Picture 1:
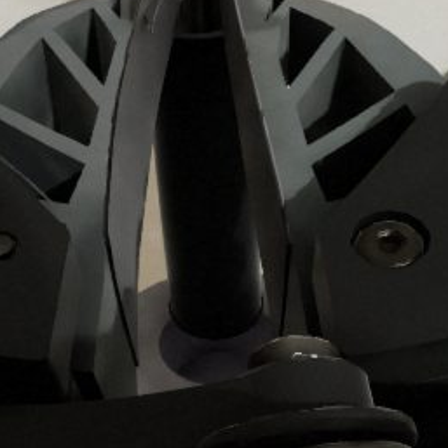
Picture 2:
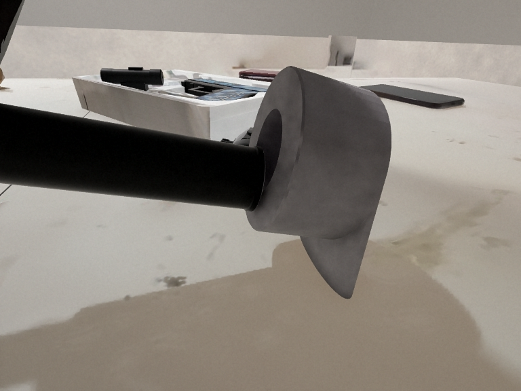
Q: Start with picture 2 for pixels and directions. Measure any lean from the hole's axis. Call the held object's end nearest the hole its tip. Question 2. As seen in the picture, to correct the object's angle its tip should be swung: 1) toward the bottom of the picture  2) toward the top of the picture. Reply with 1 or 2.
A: 1

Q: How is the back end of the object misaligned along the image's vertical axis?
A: Tilted down

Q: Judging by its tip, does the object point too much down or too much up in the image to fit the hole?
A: up

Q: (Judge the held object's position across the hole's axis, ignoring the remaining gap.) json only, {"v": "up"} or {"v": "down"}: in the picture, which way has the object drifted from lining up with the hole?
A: {"v": "down"}

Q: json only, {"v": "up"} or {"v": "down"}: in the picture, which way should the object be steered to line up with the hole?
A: {"v": "up"}

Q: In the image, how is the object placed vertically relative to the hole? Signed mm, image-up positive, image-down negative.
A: -10 mm

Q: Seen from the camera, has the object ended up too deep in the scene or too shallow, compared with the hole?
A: Too deep

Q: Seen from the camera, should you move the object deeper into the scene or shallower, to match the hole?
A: Shallower
